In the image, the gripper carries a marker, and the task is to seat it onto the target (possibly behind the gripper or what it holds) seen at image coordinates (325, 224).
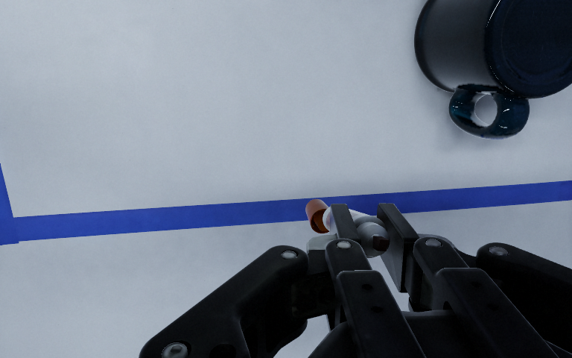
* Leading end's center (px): (336, 218)
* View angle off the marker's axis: 9°
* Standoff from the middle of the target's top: 5 mm
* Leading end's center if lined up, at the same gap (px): (327, 227)
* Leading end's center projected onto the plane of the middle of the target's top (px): (334, 216)

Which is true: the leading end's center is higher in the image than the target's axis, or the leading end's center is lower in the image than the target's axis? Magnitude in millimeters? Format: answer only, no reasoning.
Higher, 6 mm

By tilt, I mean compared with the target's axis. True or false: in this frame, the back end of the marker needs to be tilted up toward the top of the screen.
False

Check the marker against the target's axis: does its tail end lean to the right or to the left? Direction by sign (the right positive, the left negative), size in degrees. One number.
-8

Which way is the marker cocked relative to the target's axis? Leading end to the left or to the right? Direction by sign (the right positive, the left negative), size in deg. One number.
8
